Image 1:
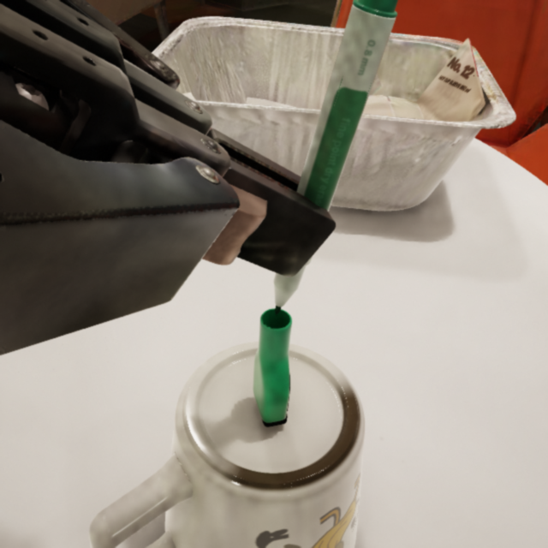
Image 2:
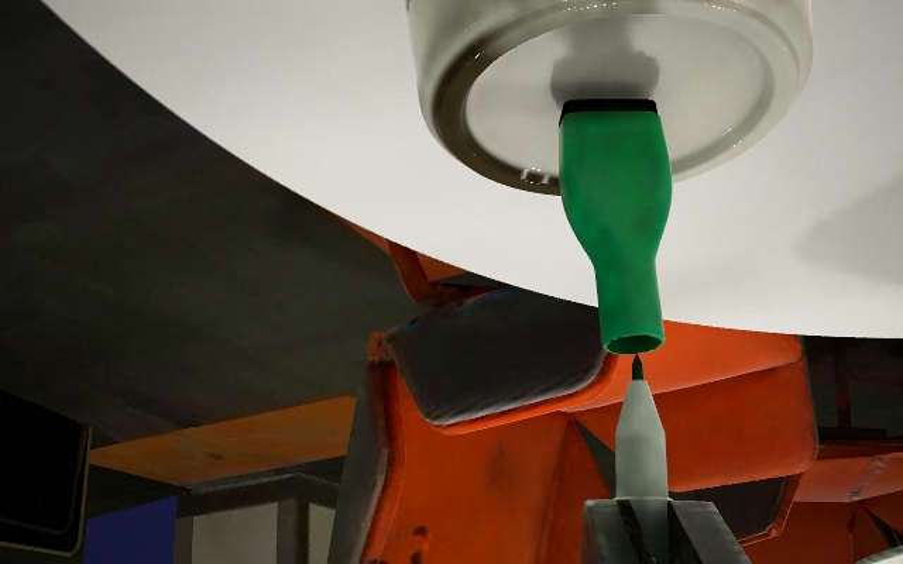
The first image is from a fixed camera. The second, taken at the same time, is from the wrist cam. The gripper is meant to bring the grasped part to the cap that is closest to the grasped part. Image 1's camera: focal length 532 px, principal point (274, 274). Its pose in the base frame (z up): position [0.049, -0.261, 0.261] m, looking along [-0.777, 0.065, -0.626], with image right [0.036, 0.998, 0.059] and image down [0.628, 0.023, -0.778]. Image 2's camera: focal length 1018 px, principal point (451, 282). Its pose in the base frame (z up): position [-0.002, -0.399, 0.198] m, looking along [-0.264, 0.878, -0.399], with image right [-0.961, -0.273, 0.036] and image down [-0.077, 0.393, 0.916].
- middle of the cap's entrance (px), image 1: (276, 318)
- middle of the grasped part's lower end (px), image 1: (275, 315)
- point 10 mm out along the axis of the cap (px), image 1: (278, 296)
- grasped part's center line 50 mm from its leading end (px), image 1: (318, 184)
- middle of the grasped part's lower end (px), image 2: (636, 352)
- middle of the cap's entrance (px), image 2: (633, 344)
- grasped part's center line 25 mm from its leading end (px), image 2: (642, 500)
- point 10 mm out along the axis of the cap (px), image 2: (640, 400)
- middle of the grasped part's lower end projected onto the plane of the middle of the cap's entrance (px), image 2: (635, 344)
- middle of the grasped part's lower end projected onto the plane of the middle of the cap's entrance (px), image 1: (275, 318)

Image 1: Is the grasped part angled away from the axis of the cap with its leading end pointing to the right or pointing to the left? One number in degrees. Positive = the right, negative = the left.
-10

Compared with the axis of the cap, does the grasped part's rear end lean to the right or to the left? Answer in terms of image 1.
right

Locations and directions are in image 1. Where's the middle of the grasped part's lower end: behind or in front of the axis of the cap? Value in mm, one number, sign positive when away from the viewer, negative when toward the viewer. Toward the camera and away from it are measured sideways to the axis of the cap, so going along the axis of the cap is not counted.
+0.2

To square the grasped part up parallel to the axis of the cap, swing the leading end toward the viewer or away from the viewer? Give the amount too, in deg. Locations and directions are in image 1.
away, 1 deg

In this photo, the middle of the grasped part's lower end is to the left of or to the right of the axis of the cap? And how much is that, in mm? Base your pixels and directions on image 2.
right, 0.3 mm
